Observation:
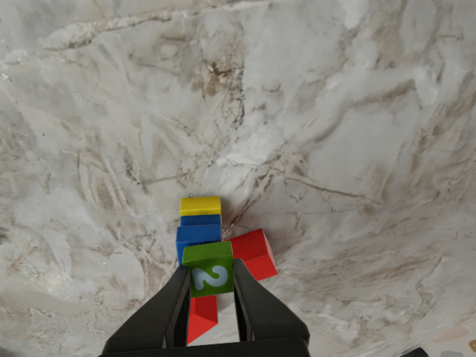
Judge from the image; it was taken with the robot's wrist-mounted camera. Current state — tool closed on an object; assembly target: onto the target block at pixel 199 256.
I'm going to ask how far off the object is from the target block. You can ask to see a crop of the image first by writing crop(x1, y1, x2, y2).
crop(150, 200, 270, 320)
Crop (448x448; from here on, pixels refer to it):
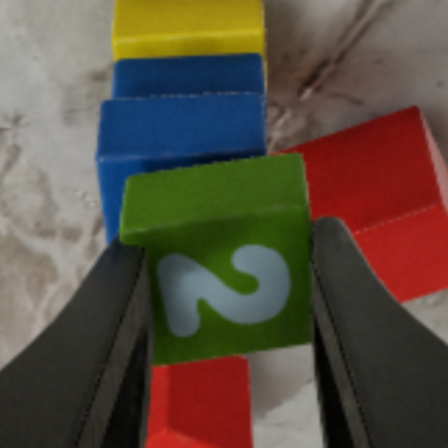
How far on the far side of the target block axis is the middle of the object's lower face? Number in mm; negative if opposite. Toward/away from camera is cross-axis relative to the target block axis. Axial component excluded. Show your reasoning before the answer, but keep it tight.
Leading end at [226, 229], target block at [184, 211]
Gap along the axis ≈ 4.8 mm
Pushed straight on, it lands at [225, 207]
Its miss has a component of 2.6 px towards the camera
Scale that way ≈ 3.92 px/mm
Offset = 2.6 / 3.92 = 0.7 mm
Final answer: -0.7
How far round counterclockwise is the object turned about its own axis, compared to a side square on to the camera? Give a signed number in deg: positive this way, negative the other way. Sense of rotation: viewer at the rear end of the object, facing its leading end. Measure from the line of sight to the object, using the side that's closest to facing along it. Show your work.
Across its leading end, its midline runs from [140, 242] to [311, 217]
Square to the camera, that would run from [138, 232] to [312, 227]
So it's rolled about 8° counterclockwise
Final answer: 8
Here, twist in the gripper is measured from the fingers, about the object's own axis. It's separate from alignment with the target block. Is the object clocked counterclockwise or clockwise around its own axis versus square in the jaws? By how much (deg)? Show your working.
Across its leading end, its midline runs from [140, 242] to [311, 217]
Square in the fingers, that would run from [139, 235] to [312, 224]
So it's rolled about 6° counterclockwise
Final answer: 6° counterclockwise
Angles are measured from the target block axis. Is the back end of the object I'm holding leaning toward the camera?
Yes.
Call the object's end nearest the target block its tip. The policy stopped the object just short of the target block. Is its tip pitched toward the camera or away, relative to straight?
Its tip is pitched away from the camera.
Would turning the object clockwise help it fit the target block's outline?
Yes.
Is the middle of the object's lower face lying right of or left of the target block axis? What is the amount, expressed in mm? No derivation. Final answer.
6.9 mm right
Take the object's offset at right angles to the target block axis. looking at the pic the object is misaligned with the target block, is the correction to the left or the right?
to the left
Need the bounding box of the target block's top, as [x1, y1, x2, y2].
[91, 148, 268, 270]
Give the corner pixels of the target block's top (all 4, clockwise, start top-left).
[91, 160], [265, 148], [268, 258], [109, 270]
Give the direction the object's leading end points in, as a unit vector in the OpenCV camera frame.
[-0.09, -0.40, 0.91]
